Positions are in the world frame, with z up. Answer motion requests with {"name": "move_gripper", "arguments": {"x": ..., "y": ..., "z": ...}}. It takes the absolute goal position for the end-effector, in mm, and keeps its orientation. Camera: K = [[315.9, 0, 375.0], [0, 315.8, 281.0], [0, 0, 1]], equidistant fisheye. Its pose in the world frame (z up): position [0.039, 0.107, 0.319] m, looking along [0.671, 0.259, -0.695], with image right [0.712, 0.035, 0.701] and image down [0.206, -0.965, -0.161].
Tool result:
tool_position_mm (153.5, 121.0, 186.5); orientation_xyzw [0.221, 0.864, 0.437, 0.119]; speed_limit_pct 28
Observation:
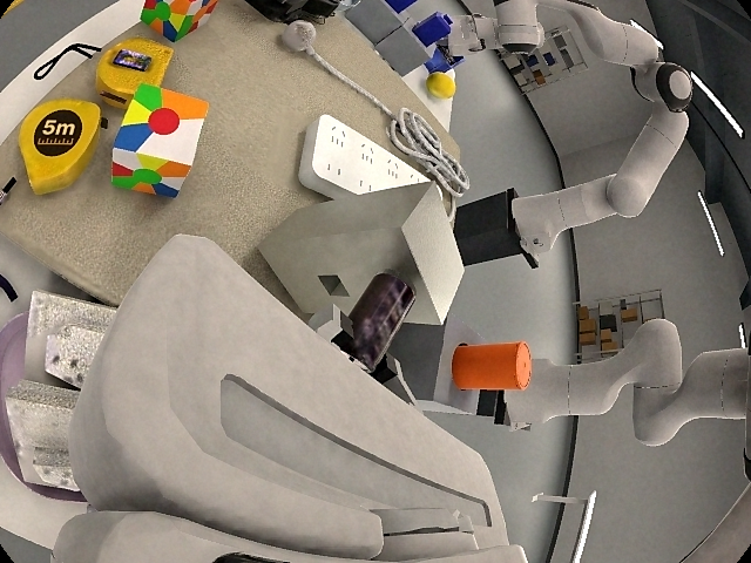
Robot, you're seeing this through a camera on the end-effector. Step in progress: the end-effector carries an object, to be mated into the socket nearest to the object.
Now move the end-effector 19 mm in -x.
{"name": "move_gripper", "arguments": {"x": 134.5, "y": 121.0, "z": 186.5}}

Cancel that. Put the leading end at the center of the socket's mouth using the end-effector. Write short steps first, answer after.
Now at (153.5, 121.0, 186.5)
Move by (8.3, 3.4, -8.1)
x: 153.5 + 8.3 = 161.8
y: 121.0 + 3.4 = 124.4
z: 186.5 - 8.1 = 178.4
=> {"name": "move_gripper", "arguments": {"x": 161.8, "y": 124.4, "z": 178.4}}
